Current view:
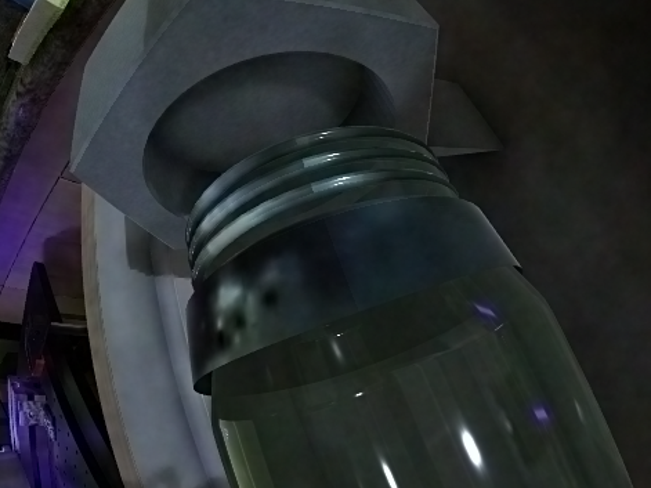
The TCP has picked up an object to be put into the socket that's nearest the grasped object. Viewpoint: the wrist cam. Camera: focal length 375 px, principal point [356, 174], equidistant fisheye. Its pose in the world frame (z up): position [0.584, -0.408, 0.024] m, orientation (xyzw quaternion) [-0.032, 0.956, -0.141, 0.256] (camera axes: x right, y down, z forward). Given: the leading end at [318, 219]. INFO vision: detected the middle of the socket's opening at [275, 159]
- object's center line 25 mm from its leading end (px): [353, 318]
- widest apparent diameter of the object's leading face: 263 px
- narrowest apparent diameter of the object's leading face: 137 px
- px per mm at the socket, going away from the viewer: 2.3
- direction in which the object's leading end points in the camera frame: [-0.34, -0.77, 0.55]
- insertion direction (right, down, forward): [-0.37, -0.79, 0.49]
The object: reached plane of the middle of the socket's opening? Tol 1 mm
no
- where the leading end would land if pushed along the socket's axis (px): [294, 155]
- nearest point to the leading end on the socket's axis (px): [297, 225]
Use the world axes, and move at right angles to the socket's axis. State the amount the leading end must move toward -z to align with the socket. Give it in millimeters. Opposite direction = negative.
-3
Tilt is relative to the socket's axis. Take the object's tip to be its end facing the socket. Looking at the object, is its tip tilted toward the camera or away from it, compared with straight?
away
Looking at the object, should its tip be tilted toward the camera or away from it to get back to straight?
toward
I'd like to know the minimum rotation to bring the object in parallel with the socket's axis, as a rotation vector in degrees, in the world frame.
[-3, -2, -1]
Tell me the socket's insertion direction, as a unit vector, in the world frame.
[0.55, -0.83, 0.00]
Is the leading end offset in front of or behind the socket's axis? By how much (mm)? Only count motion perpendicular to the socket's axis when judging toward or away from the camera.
behind, 1 mm
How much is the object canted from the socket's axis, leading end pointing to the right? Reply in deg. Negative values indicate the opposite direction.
1
